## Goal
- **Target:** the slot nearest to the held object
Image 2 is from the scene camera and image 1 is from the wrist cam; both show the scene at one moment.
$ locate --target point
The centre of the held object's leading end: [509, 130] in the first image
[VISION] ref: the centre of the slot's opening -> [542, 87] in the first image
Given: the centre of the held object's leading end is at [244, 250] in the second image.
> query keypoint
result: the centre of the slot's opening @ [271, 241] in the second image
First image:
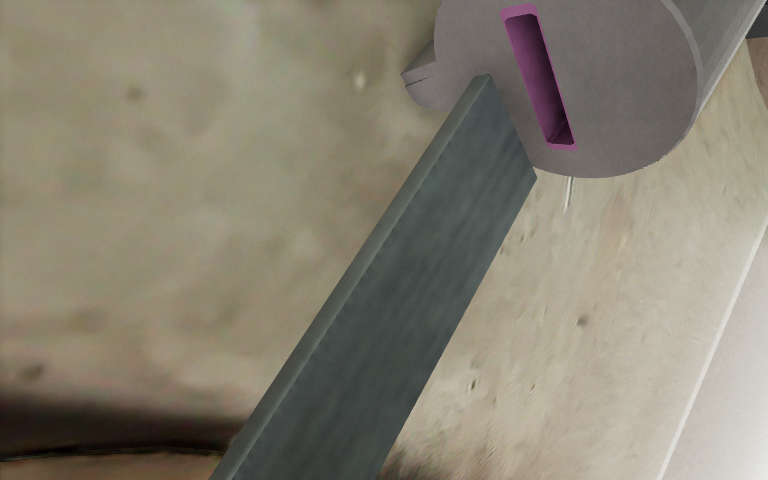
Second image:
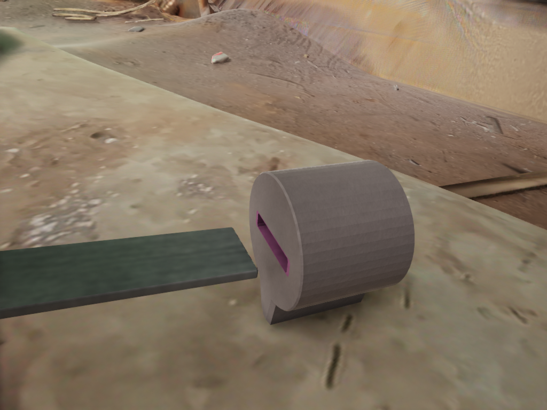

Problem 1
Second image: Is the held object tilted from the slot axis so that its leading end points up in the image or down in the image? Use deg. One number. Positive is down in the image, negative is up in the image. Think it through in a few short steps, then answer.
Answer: Leading end at [244, 250]
50 mm back along its center line: [71, 273]
If it were straight, that would be at [73, 281]
The difference has a component of 8.7 px up in the image
At about 3.67 px/mm, that's 8.7 / 3.67 = 2.4 mm
Its rear end leans asin(2.4 / 50) = 3° that way, so its leading end points down in the image
So: 3
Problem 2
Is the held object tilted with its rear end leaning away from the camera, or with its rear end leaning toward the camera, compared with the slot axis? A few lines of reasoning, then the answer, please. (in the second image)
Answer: If it were straight, the held object would be seen about 74° from end-on
It's seen about 70° from end-on
Its rear end leans 74 - 70 = 4° toward the camera, so its leading end points away from the camera
So: Toward
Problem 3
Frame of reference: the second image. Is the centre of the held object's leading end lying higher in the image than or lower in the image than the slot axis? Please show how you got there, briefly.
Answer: Leading end at [244, 250], slot at [271, 241]
Gap along the axis ≈ 9.5 mm
Pushed straight in, it lands at [272, 245]
Its miss has a component of 4.7 px down in the image
Scale that way ≈ 3.07 px/mm
Offset = 4.7 / 3.07 = 1.5 mm
So: Lower
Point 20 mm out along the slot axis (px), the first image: [479, 172]
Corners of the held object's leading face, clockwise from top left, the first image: [473, 73], [491, 70], [539, 177], [523, 176]
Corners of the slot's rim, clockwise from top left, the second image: [258, 212], [288, 259], [286, 273], [257, 225]
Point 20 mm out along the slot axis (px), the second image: [211, 251]
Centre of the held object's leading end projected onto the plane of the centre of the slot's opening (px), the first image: [537, 92]
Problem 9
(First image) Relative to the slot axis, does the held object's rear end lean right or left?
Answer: Right
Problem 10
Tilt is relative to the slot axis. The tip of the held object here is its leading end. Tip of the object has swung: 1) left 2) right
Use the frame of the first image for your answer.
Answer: 1
